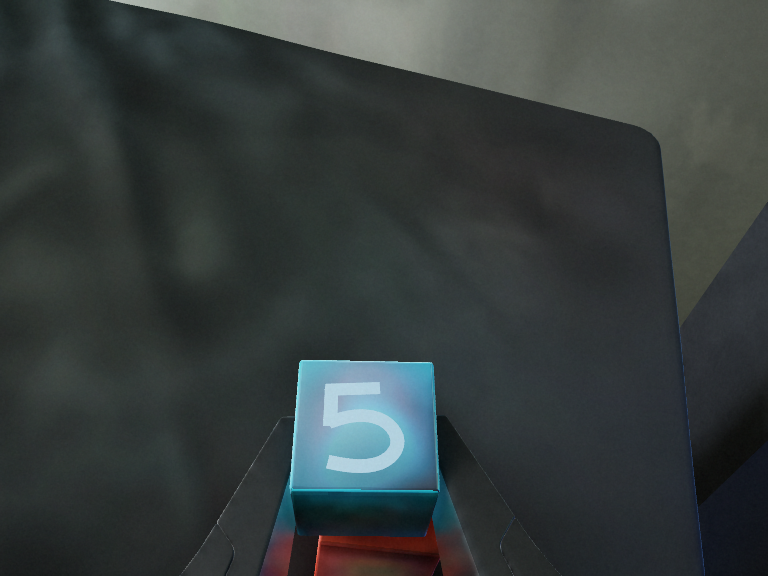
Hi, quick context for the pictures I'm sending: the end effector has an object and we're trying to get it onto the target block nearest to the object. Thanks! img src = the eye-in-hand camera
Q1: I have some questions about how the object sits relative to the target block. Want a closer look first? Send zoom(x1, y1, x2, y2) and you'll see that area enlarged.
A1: zoom(260, 306, 530, 576)
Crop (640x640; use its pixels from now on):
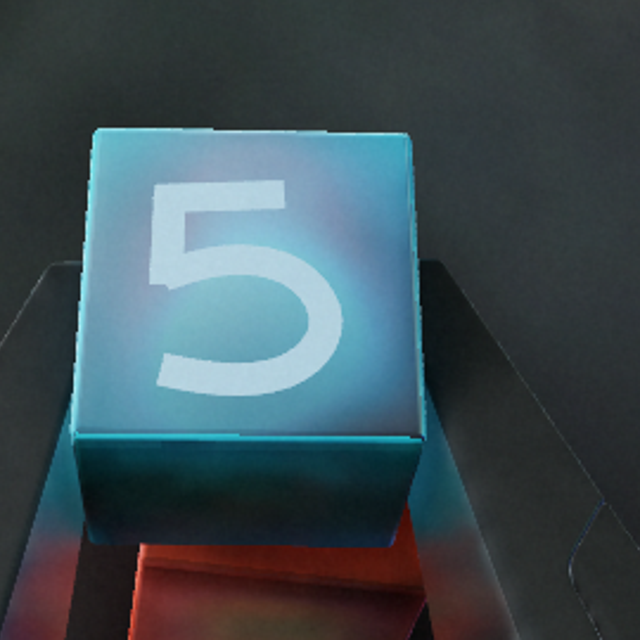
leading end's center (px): (244, 400)
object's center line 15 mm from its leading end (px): (247, 341)
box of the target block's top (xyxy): [136, 300, 435, 596]
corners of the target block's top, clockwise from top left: (170, 300), (435, 332), (432, 596), (136, 563)
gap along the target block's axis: 8.6 mm
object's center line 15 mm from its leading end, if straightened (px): (259, 327)
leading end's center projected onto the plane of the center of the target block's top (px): (235, 438)

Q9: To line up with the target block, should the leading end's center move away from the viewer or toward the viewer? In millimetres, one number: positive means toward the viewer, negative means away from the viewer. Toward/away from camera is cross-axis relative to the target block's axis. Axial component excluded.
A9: -1.4

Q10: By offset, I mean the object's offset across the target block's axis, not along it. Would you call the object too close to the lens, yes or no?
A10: Yes

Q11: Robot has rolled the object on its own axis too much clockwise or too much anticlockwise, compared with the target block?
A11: anticlockwise

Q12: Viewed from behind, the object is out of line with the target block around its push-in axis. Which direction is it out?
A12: Counterclockwise

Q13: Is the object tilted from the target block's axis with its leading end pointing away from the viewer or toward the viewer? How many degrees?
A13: 6.6° away

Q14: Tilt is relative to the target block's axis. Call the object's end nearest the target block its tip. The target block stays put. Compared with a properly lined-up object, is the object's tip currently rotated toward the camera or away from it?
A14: The tip is rotated 6.6° away from the camera.

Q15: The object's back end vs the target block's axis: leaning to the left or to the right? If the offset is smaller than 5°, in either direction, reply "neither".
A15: neither

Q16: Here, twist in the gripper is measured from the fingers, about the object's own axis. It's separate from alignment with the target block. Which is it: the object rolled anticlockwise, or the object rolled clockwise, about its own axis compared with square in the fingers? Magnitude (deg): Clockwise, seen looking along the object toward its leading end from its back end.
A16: 1.7° clockwise
